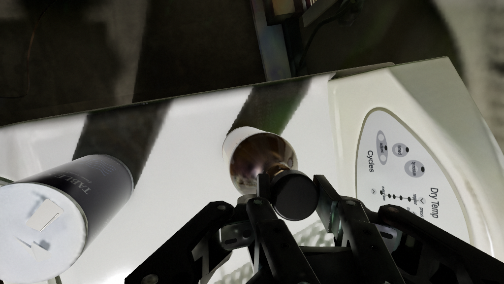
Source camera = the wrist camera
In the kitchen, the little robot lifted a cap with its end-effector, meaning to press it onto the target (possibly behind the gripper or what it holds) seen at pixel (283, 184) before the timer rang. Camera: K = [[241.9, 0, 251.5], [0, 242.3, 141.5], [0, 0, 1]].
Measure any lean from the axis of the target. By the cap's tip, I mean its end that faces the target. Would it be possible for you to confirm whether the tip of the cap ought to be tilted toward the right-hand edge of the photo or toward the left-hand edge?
It ought to be tilted toward the left-hand edge.
